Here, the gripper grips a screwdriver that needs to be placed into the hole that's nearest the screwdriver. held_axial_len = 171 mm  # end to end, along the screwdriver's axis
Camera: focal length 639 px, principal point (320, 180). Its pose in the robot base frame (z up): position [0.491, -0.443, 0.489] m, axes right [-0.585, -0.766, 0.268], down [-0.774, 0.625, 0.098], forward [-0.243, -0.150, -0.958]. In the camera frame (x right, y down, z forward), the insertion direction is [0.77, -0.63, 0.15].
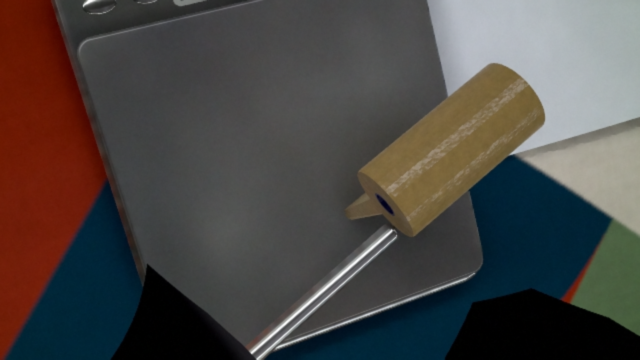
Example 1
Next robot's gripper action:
Shift the screwdriver 5.3 mm toward the top of the picture and 1.7 mm nearer to the camera. Then guide it straight in.
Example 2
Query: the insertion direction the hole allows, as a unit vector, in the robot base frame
[0.00, -1.00, 0.00]
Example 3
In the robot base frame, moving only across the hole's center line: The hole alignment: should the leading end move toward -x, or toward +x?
+x
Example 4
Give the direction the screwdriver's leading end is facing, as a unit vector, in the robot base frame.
[0.01, -1.00, -0.01]
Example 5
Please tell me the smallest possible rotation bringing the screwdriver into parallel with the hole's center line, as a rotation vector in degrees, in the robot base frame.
[-1, 0, -1]
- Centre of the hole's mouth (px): (384, 204)
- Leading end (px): (394, 228)
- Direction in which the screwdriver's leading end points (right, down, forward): [0.75, -0.64, 0.16]
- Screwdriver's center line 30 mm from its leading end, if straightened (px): (286, 320)
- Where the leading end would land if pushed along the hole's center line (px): (399, 224)
